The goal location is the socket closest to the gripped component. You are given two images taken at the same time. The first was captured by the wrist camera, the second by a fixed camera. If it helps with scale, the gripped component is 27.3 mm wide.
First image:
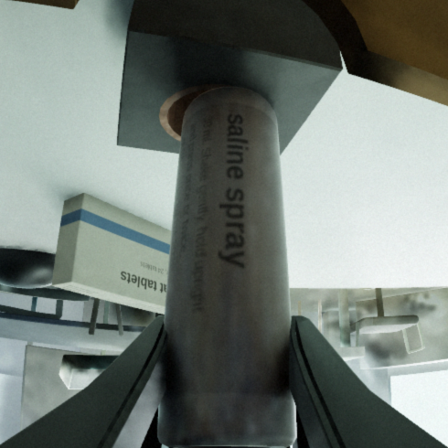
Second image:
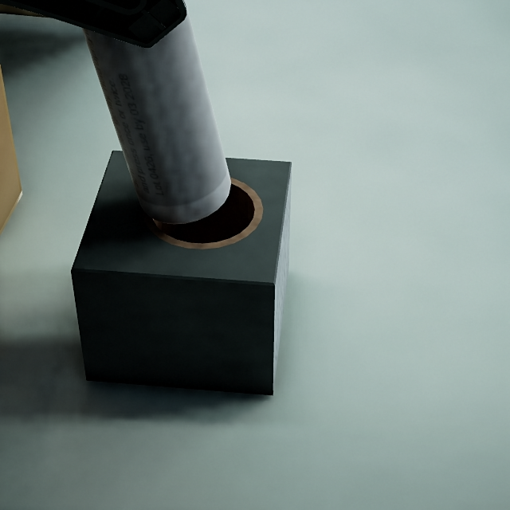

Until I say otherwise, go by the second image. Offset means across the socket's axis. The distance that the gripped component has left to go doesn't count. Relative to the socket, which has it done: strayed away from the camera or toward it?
away
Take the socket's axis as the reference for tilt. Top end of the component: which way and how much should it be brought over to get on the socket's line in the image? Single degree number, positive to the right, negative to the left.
11°
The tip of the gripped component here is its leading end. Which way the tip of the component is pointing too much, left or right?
It points too much to the right.
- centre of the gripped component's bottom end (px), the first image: (230, 118)
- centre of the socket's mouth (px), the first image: (216, 120)
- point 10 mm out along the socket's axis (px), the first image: (215, 148)
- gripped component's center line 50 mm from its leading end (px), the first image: (228, 273)
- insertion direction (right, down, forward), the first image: [0.00, -0.90, 0.44]
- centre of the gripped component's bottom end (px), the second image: (186, 196)
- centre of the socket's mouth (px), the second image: (203, 209)
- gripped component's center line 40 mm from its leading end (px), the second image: (154, 83)
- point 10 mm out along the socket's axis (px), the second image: (202, 182)
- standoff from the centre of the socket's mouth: 2 mm
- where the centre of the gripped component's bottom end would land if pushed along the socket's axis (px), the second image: (187, 202)
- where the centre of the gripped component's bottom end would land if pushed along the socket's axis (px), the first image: (230, 112)
